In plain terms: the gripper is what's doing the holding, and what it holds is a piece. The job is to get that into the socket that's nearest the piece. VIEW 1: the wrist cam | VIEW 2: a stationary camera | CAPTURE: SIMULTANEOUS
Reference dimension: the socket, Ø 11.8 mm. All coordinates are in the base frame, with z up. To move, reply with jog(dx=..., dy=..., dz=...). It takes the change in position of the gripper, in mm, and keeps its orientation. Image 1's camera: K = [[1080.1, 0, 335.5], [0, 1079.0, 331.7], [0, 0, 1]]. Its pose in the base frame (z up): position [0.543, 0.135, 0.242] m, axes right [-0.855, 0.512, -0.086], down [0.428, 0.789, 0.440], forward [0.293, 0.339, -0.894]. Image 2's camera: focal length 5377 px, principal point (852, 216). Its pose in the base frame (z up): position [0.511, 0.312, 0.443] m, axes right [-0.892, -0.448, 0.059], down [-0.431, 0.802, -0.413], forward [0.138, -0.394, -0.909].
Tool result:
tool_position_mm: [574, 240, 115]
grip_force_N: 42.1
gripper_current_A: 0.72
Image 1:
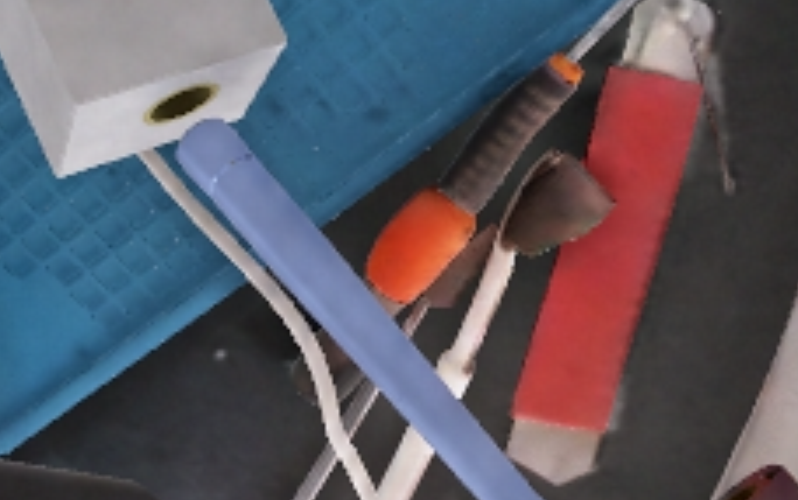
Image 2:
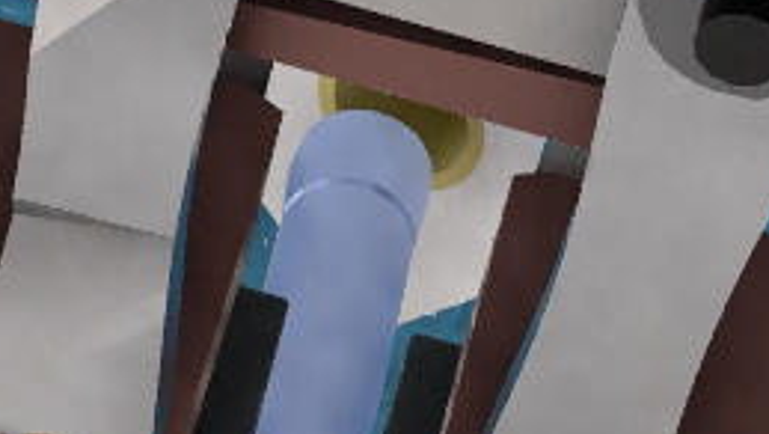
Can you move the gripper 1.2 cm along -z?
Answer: jog(dx=0, dy=0, dz=-12)
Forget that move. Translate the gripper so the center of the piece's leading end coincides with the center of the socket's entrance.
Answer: jog(dx=0, dy=-6, dz=-3)
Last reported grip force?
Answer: 42.1 N
